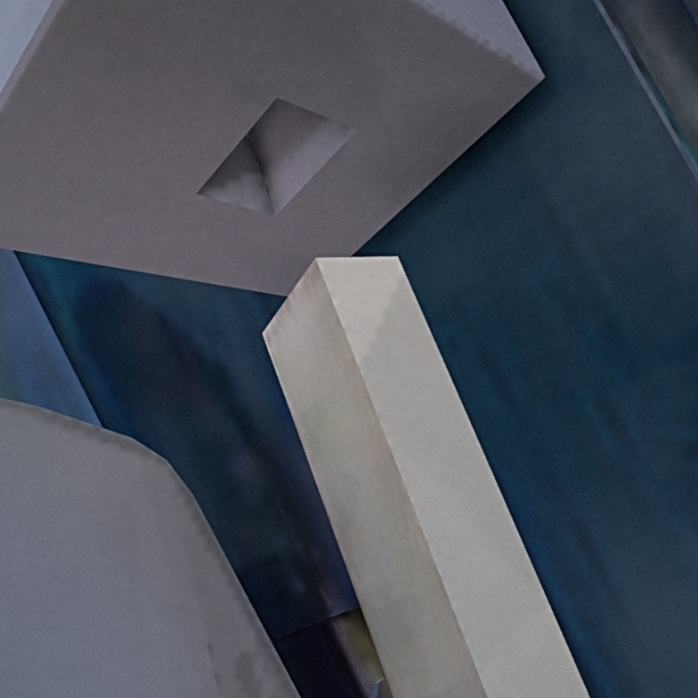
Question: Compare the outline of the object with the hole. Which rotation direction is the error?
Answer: Counterclockwise
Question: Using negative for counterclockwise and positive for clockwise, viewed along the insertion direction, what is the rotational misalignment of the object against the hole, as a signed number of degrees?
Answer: -15°
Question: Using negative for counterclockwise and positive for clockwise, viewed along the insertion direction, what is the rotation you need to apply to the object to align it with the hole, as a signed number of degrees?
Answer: +15°
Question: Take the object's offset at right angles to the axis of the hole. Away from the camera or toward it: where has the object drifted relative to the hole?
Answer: Toward it
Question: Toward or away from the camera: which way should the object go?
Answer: Away from the camera
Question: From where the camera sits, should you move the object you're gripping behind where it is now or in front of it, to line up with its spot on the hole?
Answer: Behind
